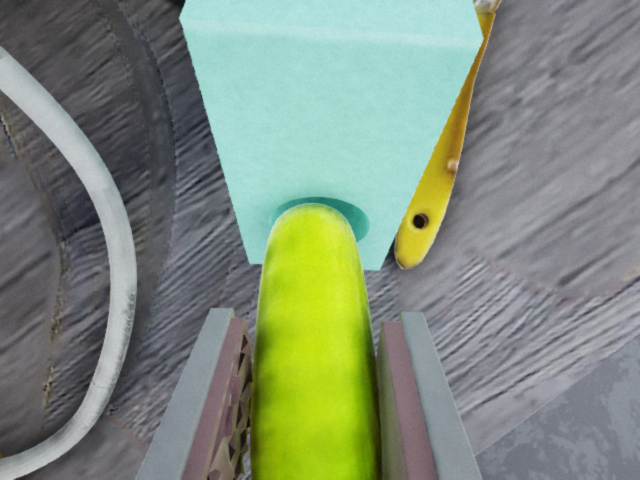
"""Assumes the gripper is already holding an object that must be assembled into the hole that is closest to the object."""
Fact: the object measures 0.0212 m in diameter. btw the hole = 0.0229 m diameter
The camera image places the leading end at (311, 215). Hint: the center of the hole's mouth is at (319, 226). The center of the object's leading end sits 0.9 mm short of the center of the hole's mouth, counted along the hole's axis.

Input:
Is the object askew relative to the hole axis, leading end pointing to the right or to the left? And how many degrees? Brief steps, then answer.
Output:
Leading end at (311, 215)
30 mm back along its center line: (314, 359)
If it were straight, that would be at (302, 359)
The difference has a component of 12.2 px to the right
At about 5.72 px/mm, that's 12.2 / 5.72 = 2.1 mm
Its rear end leans asin(2.1 / 30) = 4° that way, so its leading end points to the left
Final answer: 4 degrees left
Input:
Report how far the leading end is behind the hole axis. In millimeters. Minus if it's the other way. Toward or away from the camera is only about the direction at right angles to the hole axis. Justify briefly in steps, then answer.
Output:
Leading end at (311, 215), hole at (319, 226)
Gap along the axis ≈ 0.9 mm
Pushed straight in, it lands at (311, 211)
Its miss has a component of 14.1 px toward the viewer
Scale that way ≈ 2.42 px/mm
Offset = 14.1 / 2.42 = 5.8 mm
Final answer: -5.8
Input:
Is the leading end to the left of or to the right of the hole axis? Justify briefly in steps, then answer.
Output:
Leading end at (311, 215), hole at (319, 226)
Gap along the axis ≈ 0.9 mm
Pushed straight in, it lands at (311, 211)
Its miss has a component of 8.8 px to the left
Scale that way ≈ 4.49 px/mm
Offset = 8.8 / 4.49 = 2.0 mm
Final answer: Left
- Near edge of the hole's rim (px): (321, 196)
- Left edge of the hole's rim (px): (269, 223)
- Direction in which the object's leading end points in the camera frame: [-0.03, -0.87, 0.49]
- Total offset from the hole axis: 6.2 mm
